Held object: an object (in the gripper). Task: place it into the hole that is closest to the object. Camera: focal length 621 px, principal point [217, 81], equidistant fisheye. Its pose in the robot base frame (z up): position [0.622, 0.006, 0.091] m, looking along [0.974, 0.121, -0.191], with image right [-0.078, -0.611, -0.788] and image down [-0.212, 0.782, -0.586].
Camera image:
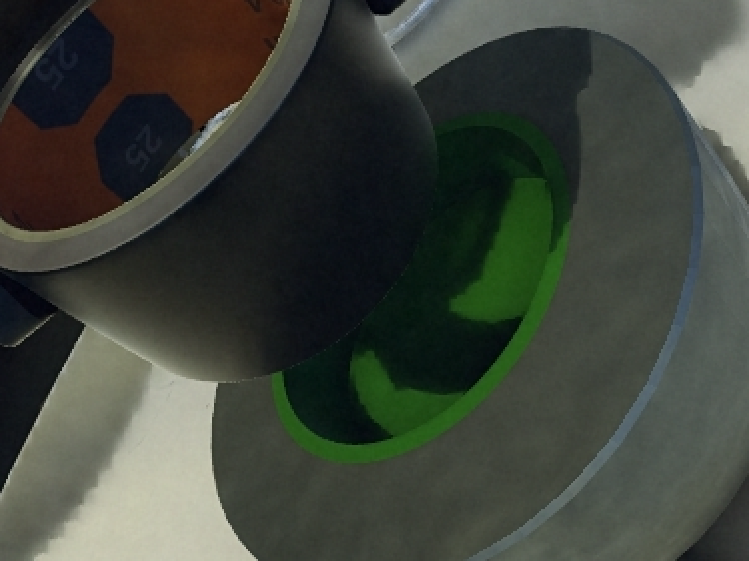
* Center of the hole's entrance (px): [400, 274]
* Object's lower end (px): [255, 200]
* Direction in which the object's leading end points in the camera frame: [0.55, 0.64, 0.54]
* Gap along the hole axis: 25.8 mm
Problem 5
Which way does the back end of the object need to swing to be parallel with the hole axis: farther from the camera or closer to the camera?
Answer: Farther
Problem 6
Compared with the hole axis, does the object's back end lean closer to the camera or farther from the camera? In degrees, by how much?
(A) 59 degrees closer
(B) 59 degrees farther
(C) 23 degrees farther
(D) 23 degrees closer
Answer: D
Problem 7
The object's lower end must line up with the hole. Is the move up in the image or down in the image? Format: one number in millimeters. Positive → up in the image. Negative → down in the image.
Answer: 2.7
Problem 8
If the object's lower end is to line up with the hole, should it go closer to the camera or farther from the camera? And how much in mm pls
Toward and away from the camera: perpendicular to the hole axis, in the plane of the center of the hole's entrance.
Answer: Farther, 3.2 mm
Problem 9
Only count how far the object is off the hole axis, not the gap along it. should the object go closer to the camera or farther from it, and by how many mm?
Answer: farther from the camera, 3.2 mm
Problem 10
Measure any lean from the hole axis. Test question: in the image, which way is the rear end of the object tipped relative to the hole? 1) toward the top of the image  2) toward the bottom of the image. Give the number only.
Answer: 1
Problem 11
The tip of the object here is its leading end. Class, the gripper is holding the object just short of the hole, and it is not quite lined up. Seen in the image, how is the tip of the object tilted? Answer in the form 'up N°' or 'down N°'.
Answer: down 8°
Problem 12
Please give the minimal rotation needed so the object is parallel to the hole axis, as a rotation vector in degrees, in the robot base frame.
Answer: [-14, 20, 0]
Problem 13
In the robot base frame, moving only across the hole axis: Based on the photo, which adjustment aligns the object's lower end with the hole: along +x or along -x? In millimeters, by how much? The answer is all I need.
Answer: +x, 3.7 mm
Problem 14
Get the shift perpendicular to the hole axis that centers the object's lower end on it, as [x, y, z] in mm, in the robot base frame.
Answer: [3.7, -1.9, 0.0]
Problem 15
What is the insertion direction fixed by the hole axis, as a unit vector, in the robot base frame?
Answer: [0.00, 0.00, -1.00]
